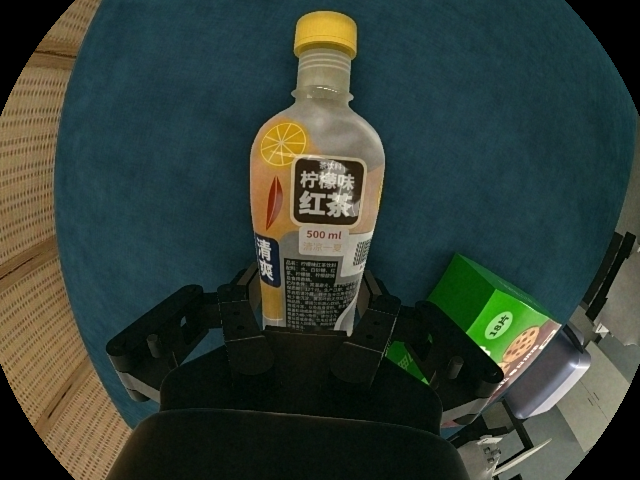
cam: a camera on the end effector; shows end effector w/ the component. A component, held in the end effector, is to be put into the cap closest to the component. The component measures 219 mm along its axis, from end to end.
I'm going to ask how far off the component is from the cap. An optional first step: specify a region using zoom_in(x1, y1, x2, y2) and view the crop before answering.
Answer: zoom_in(220, 0, 440, 220)
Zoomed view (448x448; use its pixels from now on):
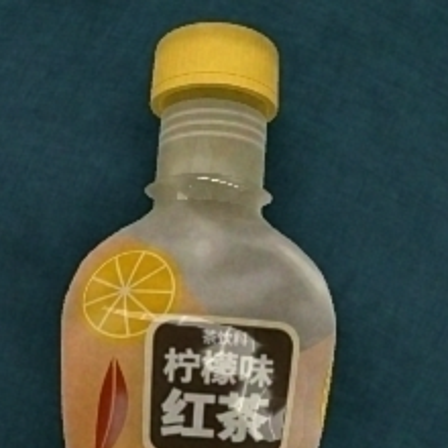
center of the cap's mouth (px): (213, 109)
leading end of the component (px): (214, 120)
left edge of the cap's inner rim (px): (158, 108)
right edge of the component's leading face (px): (266, 124)
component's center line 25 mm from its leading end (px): (207, 210)
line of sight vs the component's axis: 65.8°
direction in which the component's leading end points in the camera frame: [0.07, -0.94, -0.34]
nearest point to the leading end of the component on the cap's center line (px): (213, 117)
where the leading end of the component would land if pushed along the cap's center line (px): (214, 112)
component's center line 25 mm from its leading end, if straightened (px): (209, 211)

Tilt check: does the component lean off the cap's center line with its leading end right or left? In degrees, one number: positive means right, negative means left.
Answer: 1.1
